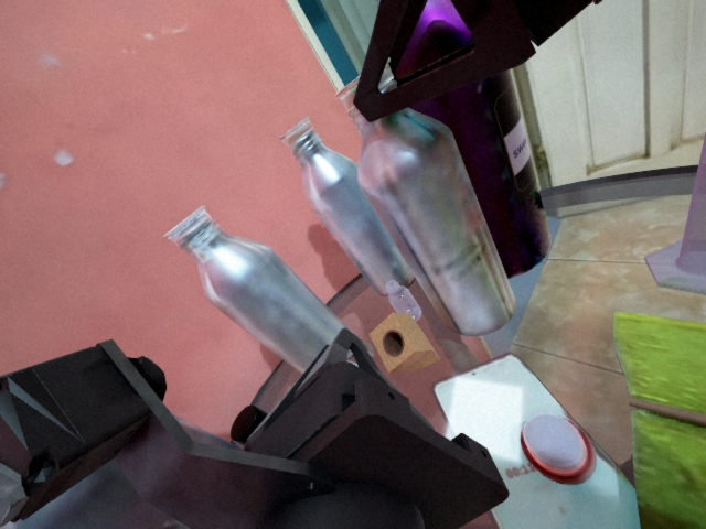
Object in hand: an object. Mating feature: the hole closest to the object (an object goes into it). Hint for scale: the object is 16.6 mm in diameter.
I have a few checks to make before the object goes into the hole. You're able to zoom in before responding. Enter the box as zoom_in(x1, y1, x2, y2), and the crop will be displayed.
zoom_in(320, 290, 440, 410)
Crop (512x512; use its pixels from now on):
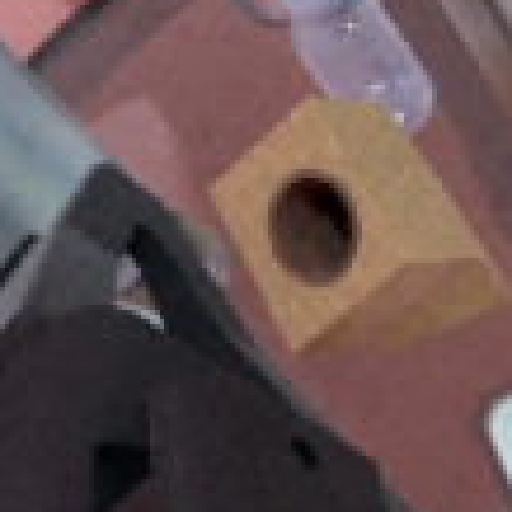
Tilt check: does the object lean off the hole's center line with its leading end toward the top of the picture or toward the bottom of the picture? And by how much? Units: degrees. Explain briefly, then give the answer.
Leading end at (191, 271)
10 mm back along its center line: (156, 259)
If it were straight, that would be at (152, 274)
The difference has a component of 14.9 px toward the top of the picture
At about 6.18 px/mm, that's 14.9 / 6.18 = 2.4 mm
Its back end leans asin(2.4 / 10) = 14° that way, so its leading end points toward the bottom of the picture
=> 14° down
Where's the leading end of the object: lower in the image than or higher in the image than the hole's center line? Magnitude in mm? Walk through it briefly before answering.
Leading end at (191, 271), hole at (311, 226)
Gap along the axis ≈ 35.4 mm
Pushed straight in, it lands at (309, 263)
Its miss has a component of 36.5 px toward the bottom of the picture
Scale that way ≈ 5.28 px/mm
Offset = 36.5 / 5.28 = 6.9 mm
=> 6.9 mm lower
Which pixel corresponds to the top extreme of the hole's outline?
(307, 177)
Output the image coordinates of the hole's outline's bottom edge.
(316, 276)
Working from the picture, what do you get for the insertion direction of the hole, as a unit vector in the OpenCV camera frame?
[0.69, 0.19, 0.70]
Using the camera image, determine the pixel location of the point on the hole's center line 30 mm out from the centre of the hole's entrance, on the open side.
(214, 229)
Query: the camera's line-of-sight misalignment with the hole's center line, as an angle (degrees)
36
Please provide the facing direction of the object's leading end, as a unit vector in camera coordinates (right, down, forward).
[0.62, 0.43, 0.65]
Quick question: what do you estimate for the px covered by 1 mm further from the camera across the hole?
4.1
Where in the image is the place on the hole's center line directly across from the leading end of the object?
(195, 230)
